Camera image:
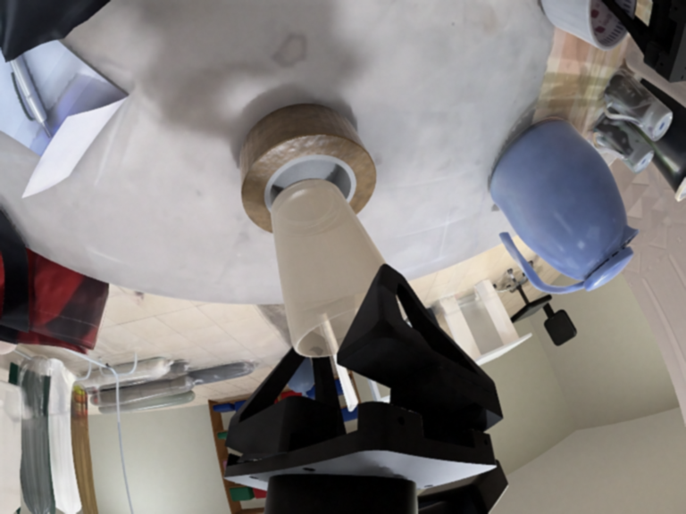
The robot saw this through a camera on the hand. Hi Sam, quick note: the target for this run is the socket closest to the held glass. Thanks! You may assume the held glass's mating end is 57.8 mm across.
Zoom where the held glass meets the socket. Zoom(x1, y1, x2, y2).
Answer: zoom(200, 100, 440, 340)
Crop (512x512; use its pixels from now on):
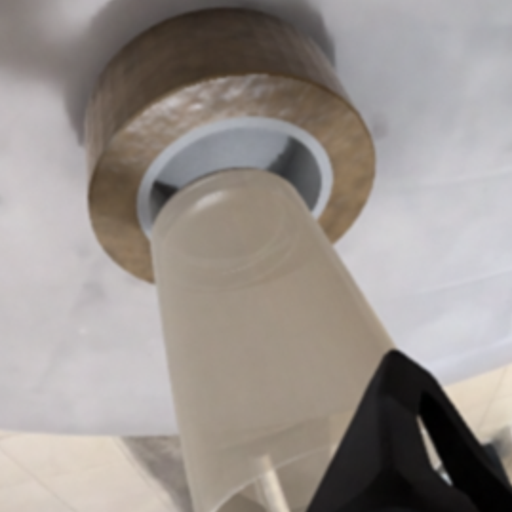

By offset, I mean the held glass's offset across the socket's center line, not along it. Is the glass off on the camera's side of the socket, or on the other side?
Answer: the other side

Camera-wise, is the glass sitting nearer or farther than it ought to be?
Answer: farther

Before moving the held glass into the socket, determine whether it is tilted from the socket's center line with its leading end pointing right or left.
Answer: Left

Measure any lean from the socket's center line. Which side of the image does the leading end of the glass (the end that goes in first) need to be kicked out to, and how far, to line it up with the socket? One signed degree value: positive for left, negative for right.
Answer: -4°

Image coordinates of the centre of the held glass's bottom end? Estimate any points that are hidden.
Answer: (226, 225)

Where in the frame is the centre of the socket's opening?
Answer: (236, 198)

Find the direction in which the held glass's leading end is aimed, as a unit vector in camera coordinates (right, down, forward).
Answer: [-0.33, -0.78, 0.53]

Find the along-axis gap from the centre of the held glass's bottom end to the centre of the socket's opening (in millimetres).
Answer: 2 mm

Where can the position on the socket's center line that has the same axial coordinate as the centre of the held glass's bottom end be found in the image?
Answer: (237, 201)

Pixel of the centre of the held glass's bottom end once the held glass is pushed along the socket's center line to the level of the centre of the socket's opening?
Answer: (225, 222)
